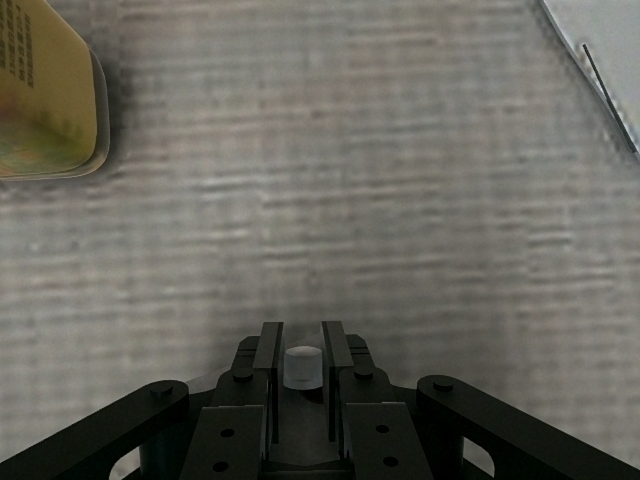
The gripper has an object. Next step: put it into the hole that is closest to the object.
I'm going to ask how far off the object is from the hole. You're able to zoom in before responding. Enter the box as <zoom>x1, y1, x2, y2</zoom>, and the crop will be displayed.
<zoom>210, 300, 350, 440</zoom>
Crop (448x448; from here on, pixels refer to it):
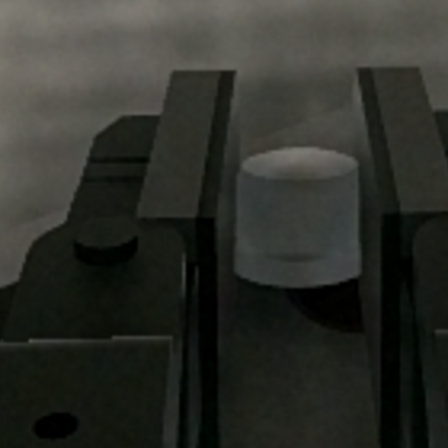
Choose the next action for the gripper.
Swing the object's tail end 23° towards the camera, pivoting on its leading end. Shift the object 6.6 mm right and 2.3 mm away from the camera. Then guide it straight in.
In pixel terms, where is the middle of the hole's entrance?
(362, 274)
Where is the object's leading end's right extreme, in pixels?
(367, 263)
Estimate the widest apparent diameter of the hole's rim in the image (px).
142 px
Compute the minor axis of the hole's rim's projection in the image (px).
99 px
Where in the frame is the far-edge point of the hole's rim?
(360, 226)
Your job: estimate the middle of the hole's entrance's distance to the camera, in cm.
16.5 cm
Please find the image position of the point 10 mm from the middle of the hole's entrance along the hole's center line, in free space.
(362, 200)
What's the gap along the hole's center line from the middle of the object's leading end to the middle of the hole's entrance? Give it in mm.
3.8 mm
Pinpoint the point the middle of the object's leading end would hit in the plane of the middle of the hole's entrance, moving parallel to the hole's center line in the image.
(300, 291)
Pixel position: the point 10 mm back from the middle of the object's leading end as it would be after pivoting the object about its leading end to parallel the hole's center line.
(297, 187)
